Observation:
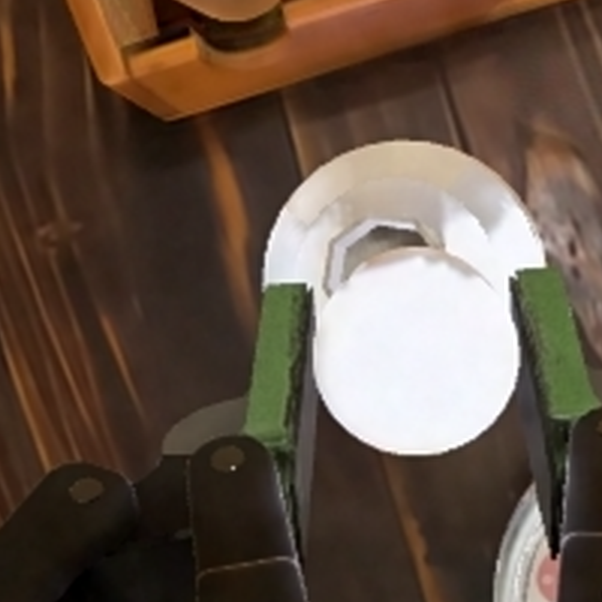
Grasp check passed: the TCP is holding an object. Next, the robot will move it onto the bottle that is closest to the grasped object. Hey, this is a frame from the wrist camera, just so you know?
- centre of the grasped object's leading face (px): (416, 337)
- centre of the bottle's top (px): (383, 273)
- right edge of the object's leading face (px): (508, 336)
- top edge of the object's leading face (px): (416, 246)
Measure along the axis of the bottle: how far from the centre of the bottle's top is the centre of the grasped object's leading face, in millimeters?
Can't tell exactly from nearly end-on: roughly 28 to 49 mm. A look from the side would settle it.
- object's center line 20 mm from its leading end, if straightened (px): (409, 343)
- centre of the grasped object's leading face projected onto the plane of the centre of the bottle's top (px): (424, 331)
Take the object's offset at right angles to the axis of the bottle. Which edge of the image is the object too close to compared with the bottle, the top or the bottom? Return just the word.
bottom
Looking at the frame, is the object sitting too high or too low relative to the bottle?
Too low
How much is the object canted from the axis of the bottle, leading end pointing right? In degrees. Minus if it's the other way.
-3
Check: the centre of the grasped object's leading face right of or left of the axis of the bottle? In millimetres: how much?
right, 8.9 mm
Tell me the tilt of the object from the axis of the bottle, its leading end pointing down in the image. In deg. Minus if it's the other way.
-7
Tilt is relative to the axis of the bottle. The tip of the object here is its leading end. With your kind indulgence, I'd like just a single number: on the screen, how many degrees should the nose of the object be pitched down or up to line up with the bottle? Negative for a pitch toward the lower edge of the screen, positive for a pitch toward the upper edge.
-7°
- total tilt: 8 degrees
